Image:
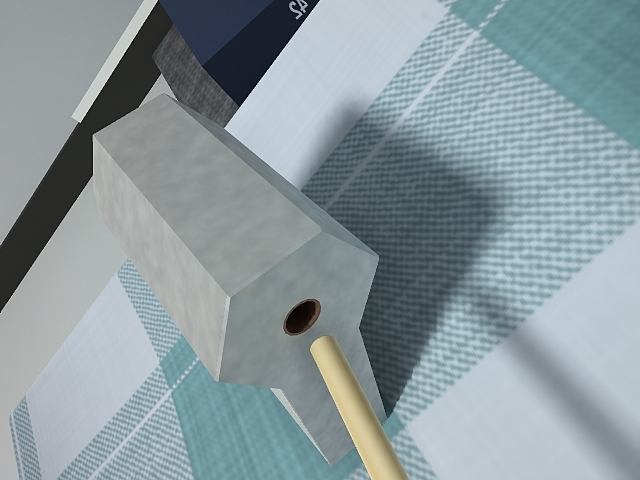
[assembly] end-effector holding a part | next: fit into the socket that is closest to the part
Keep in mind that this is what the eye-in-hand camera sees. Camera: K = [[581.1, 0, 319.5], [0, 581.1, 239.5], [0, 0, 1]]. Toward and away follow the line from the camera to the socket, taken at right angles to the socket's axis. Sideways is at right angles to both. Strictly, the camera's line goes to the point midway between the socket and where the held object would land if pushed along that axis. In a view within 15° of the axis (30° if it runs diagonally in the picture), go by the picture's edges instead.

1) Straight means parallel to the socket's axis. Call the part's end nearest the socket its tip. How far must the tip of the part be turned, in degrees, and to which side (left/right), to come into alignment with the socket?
14 degrees, left
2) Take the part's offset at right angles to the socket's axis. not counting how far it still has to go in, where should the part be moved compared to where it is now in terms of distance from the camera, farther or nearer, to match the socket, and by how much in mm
nearer, 5.5 mm
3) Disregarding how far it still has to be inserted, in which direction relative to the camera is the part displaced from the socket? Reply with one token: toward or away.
away
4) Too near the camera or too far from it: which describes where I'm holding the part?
Too far from it.
